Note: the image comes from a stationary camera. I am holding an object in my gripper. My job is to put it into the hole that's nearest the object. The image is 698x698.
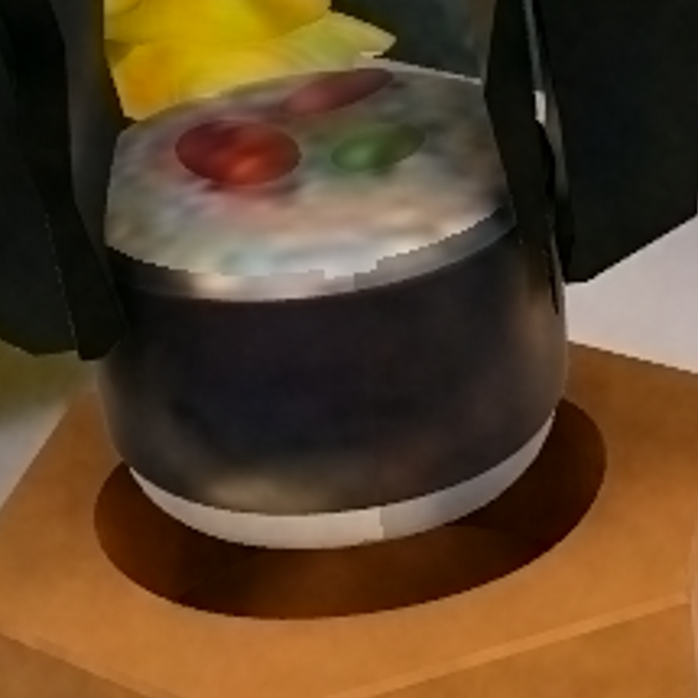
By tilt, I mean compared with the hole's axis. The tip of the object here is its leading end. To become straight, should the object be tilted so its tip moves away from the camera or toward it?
It should be tilted so its tip moves toward the camera.
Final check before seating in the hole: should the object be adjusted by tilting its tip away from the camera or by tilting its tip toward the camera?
It should be adjusted by tilting its tip 4° toward the camera.
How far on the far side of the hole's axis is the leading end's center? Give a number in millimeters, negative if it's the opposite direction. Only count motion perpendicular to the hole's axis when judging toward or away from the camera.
3.3
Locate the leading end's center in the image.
[341, 443]
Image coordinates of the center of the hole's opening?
[347, 483]
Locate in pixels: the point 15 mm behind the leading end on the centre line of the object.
[312, 263]
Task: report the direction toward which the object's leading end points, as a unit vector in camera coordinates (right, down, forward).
[0.12, 0.83, 0.55]
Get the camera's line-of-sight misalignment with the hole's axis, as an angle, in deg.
62
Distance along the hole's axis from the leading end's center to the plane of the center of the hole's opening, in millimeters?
1.6 mm
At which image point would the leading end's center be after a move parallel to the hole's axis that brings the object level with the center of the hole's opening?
[344, 462]
